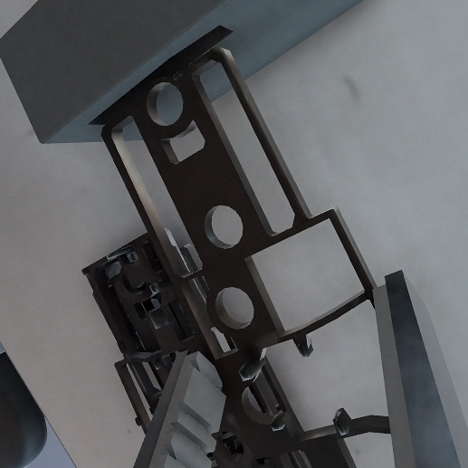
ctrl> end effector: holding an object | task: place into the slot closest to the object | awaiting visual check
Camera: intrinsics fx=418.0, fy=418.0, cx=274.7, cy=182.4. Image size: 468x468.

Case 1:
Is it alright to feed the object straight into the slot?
Yes. It's lined up and straight, so slide it straight in.
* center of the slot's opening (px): (154, 79)
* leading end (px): (154, 82)
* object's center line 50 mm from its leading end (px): (249, 278)
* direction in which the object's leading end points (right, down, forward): [-0.44, -0.89, 0.07]
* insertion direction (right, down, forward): [-0.45, -0.89, 0.07]
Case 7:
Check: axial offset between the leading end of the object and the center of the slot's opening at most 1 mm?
yes
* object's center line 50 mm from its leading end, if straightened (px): (250, 277)
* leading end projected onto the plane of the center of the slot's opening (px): (153, 80)
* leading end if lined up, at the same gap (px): (156, 82)
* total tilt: 0°
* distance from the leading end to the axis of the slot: 0.3 mm
